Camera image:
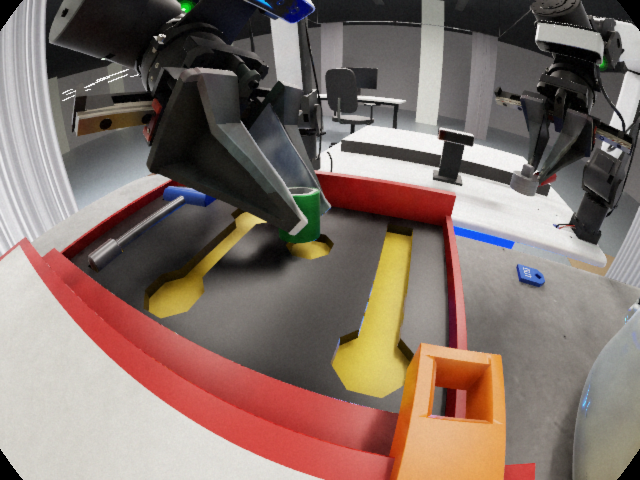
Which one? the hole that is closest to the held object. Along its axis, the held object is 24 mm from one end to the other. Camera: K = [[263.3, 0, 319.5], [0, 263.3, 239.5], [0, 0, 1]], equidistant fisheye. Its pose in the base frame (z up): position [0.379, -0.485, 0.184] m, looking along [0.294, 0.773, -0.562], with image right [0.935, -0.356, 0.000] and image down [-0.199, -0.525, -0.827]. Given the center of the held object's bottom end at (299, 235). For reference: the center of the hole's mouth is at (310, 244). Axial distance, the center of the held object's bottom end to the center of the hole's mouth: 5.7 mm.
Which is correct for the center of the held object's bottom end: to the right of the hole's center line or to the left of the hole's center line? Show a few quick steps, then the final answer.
Bottom at (299, 235), hole at (310, 244)
Gap along the axis ≈ 5.7 mm
Pushed straight in, it lands at (300, 243)
Its miss has a component of 10.0 px to the left
Scale that way ≈ 1.84 px/mm
Offset = 10.0 / 1.84 = 5.4 mm
Final answer: Left
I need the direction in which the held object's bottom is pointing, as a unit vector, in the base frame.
[-0.06, -0.18, -0.98]
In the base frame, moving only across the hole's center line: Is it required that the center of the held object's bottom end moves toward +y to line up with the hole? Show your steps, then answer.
Move to the right ≈ 5.4 mm, along [0.96, -0.29, 0.00]
Move away from the viewer ≈ -0.9 mm, along [0.29, 0.96, 0.00]
y: 5.4 × -0.29 + -0.9 × 0.96 = -2.4 mm
Final answer: No
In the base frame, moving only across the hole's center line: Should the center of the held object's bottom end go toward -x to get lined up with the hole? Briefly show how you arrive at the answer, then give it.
Move to the right ≈ 5.4 mm, along [0.96, -0.29, 0.00]
Move away from the viewer ≈ -0.9 mm, along [0.29, 0.96, 0.00]
x: 5.4 × 0.96 + -0.9 × 0.29 = 4.9 mm
Final answer: No
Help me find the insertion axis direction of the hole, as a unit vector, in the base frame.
[0.00, 0.00, -1.00]
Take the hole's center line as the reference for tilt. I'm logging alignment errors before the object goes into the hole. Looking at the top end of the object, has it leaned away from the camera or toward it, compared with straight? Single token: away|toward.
away
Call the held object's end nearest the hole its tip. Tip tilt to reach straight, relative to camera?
11° away from the camera.
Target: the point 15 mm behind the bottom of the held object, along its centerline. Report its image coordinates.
(298, 208)
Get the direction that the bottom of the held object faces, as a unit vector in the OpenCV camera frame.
[0.00, 0.92, 0.40]
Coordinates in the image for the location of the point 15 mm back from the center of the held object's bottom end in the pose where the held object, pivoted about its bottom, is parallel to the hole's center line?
(298, 210)
